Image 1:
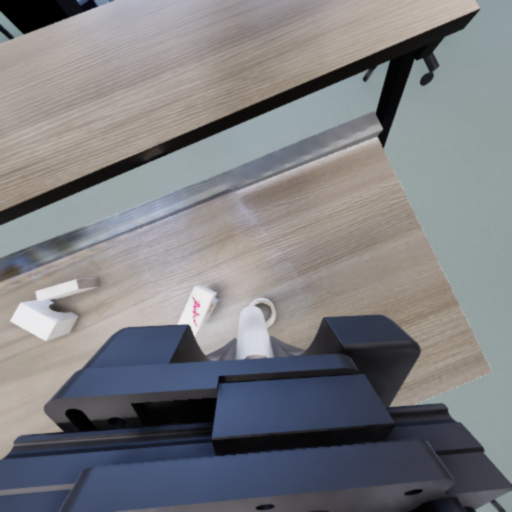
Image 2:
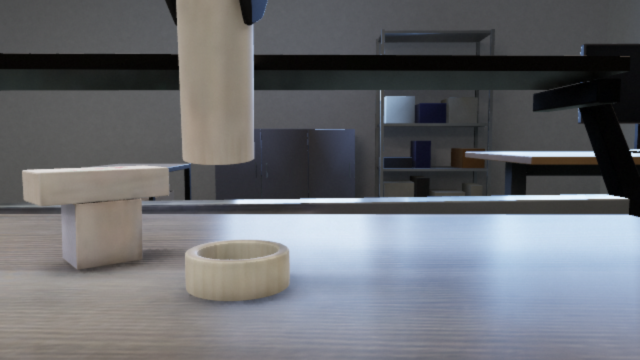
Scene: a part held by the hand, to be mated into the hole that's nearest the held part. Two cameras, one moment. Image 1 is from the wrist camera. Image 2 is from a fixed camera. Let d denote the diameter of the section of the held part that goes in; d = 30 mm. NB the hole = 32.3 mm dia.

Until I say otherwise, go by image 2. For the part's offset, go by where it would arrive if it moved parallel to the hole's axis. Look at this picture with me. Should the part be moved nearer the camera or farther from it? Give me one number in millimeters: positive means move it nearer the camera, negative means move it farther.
+12.1 mm

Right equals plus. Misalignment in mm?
-7.3 mm

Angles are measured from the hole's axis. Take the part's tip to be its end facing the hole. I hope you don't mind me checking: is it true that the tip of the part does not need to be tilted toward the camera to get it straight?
No

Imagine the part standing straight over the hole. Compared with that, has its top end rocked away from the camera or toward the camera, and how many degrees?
Toward the camera, 8.4 degrees.

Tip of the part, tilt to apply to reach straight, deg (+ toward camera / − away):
8.4°
